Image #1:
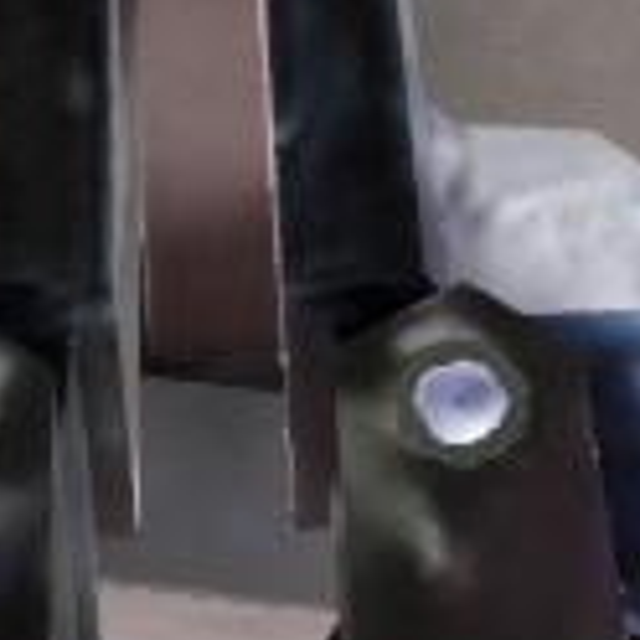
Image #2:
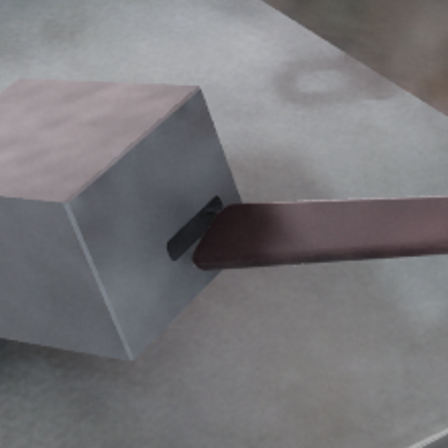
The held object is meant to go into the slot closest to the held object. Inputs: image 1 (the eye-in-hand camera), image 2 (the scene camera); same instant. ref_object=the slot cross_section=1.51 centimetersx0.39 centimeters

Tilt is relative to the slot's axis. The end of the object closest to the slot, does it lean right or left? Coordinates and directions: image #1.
It leans right.
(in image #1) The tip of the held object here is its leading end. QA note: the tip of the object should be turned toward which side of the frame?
Left
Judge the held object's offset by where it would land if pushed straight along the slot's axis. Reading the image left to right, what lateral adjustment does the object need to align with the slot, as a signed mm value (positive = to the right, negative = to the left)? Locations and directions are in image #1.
-1.9 mm
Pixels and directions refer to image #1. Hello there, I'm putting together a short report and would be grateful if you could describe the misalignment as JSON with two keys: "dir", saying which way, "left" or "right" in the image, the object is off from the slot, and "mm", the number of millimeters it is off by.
{"dir": "right", "mm": 1.9}
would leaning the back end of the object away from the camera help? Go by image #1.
yes
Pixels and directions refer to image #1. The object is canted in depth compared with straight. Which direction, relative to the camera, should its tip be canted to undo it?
Toward the camera
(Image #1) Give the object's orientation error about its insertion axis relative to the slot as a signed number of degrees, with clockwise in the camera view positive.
-12°
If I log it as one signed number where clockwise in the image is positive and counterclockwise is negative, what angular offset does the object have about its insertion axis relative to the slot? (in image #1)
-12°
